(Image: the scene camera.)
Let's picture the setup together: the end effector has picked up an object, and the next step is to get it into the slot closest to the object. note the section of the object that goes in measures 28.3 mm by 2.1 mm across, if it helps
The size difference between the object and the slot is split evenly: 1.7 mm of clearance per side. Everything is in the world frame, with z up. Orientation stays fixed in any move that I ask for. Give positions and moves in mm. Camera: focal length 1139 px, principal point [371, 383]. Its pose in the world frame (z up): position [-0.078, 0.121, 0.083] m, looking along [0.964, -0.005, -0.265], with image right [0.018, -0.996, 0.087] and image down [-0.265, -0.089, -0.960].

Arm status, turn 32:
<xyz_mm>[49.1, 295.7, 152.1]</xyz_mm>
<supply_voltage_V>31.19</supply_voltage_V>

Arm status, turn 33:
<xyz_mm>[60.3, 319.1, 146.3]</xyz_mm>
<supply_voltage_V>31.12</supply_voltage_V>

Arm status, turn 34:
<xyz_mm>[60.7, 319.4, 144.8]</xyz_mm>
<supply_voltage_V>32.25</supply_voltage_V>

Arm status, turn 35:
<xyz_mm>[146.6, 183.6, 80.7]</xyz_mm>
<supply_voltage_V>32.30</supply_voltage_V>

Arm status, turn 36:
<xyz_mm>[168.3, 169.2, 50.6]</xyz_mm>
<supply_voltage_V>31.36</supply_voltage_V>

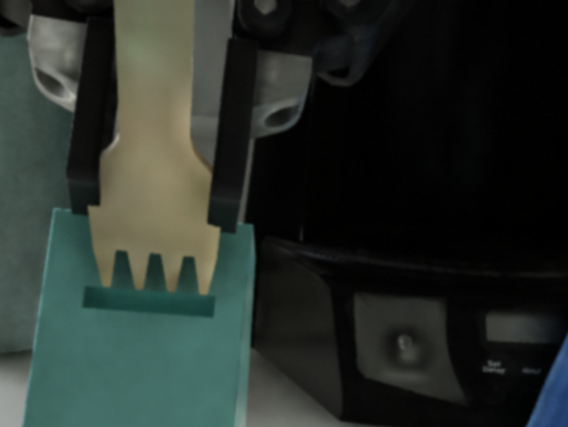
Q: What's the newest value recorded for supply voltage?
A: 31.36 V
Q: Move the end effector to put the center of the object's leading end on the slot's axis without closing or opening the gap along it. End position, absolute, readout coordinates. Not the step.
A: [167.1, 171.0, 48.8]
